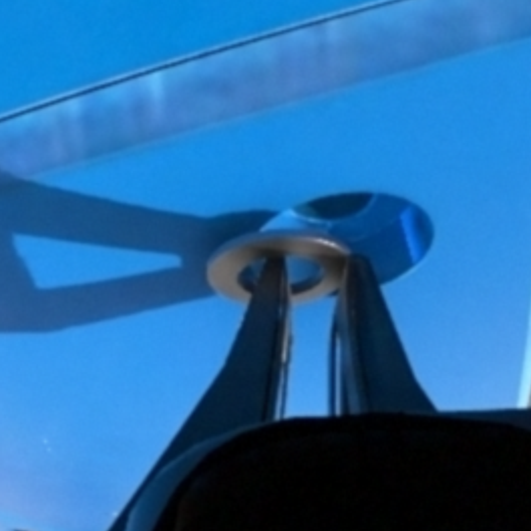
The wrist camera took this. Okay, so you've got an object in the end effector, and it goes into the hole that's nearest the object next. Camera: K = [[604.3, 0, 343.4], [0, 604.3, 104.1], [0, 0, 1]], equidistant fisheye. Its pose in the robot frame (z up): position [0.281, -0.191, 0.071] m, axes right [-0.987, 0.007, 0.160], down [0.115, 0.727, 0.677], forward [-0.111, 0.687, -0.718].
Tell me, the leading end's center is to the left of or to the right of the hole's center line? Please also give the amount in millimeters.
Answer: 13.5 mm left

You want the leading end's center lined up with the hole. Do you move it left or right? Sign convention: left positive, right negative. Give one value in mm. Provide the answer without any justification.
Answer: -13.5

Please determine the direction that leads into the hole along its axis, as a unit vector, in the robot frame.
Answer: [0.00, 0.00, -1.00]

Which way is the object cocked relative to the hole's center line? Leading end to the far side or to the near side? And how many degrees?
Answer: 3.4° to the near side

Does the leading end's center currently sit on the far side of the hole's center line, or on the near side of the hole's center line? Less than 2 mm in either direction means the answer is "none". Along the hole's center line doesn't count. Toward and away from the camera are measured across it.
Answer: near side

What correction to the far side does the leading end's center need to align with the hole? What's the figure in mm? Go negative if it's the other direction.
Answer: +3.8

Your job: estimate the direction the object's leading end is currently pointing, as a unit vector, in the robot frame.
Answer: [-0.02, -0.06, -1.00]

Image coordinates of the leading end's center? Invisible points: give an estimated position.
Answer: [279, 265]

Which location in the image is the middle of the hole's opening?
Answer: [342, 251]

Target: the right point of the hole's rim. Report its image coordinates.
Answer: [433, 236]

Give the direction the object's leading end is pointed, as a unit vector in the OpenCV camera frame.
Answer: [-0.14, -0.72, 0.68]
